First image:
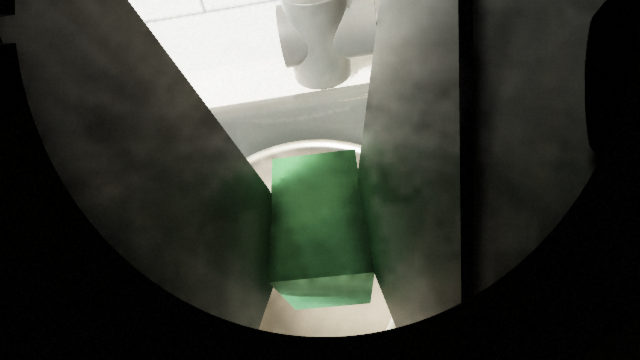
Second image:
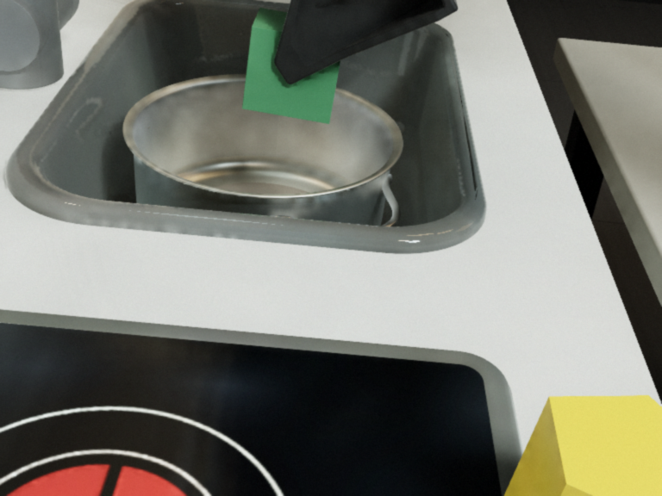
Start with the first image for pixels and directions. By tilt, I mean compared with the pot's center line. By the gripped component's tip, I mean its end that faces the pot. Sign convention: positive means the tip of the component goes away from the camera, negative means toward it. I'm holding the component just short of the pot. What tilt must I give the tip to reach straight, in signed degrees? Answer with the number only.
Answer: -4
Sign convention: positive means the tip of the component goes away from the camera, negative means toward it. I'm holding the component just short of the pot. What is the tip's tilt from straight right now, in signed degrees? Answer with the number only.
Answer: 4
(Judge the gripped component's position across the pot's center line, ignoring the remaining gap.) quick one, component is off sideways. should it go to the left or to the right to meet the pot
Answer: to the left
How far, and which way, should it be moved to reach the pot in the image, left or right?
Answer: 8.7 mm left
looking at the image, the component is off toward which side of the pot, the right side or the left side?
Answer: the right side
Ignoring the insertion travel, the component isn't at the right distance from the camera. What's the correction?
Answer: Move it farther from the camera.
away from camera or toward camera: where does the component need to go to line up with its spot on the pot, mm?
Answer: away from camera, 11.4 mm
